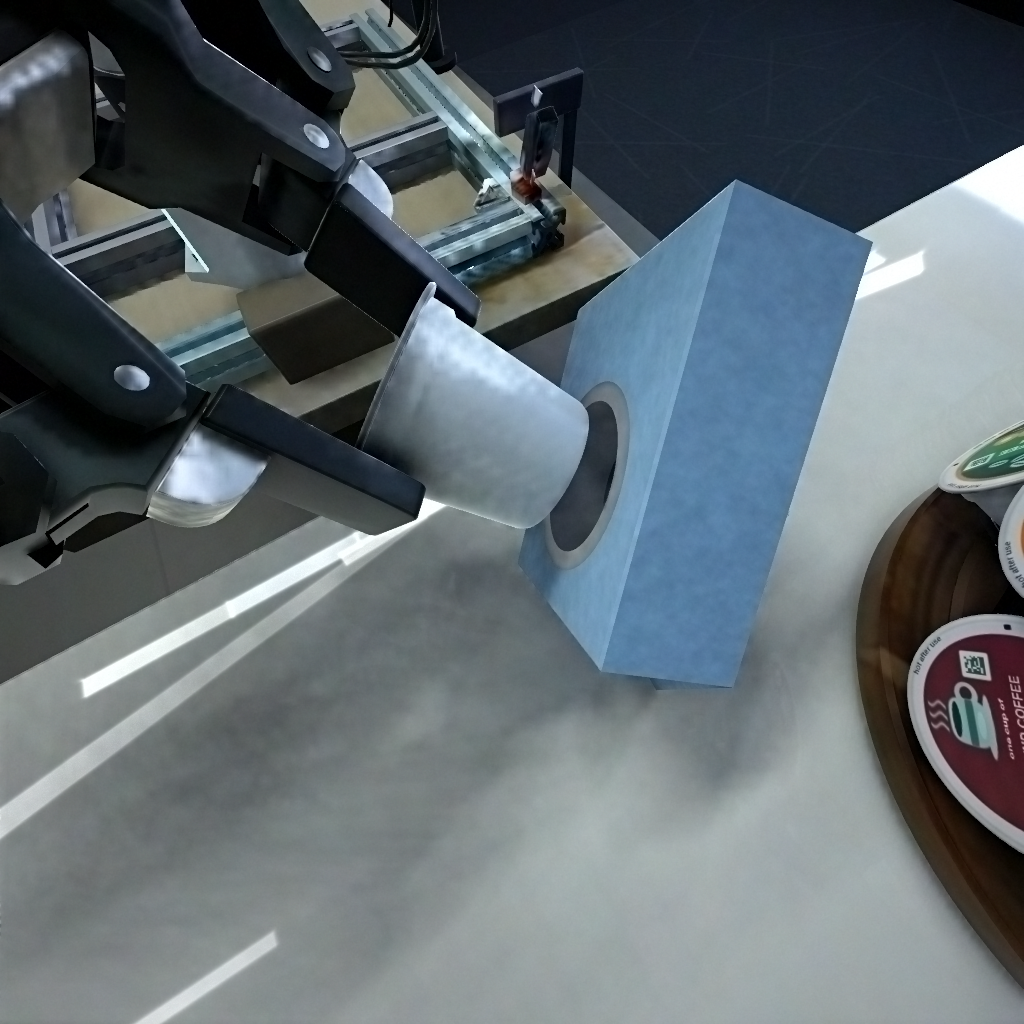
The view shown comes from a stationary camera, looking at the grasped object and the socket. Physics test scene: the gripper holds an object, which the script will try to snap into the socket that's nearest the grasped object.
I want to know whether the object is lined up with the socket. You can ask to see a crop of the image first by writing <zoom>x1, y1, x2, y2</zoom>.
<zoom>250, 300, 690, 740</zoom>
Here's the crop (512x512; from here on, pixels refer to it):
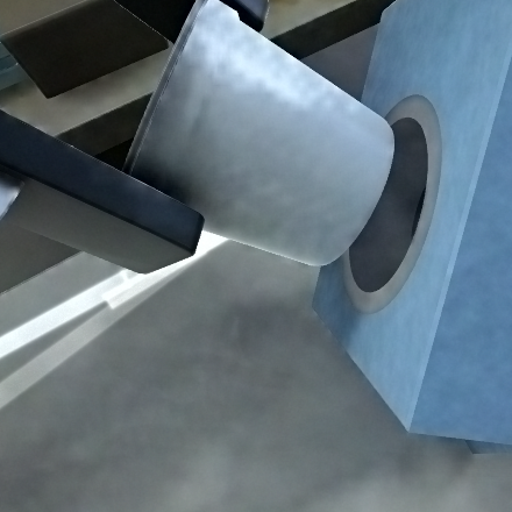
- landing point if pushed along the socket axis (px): (377, 201)
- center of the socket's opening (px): (382, 205)

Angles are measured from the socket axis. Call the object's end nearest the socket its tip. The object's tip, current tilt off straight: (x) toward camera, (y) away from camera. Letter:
y
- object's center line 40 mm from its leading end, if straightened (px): (169, 152)

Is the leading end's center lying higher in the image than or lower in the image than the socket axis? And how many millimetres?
higher, 0.6 mm

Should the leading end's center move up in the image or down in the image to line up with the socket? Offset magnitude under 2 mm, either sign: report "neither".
neither
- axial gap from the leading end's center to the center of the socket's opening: 7.1 mm
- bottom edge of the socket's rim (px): (360, 290)
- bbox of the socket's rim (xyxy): [349, 117, 427, 292]

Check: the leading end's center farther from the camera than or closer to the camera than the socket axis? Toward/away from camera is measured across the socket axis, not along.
farther
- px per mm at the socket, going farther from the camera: 1.6

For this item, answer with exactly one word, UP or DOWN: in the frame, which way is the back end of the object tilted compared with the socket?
UP

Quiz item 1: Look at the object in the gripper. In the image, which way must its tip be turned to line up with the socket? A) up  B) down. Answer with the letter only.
A
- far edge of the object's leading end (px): (325, 188)
